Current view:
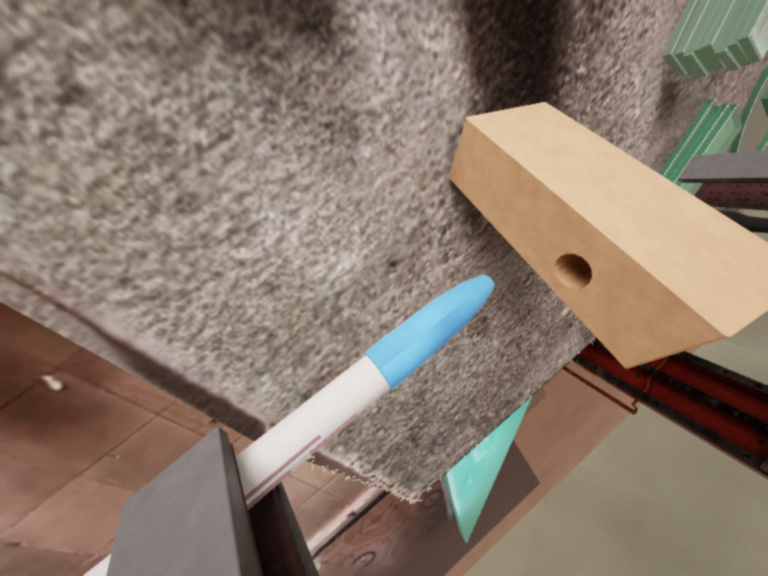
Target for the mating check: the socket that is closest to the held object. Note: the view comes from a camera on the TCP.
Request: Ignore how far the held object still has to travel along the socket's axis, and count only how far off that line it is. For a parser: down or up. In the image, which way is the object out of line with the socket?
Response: up
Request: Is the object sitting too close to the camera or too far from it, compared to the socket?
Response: Too close
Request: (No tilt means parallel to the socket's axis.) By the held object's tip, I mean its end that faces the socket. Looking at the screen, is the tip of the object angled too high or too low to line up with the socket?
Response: Too high
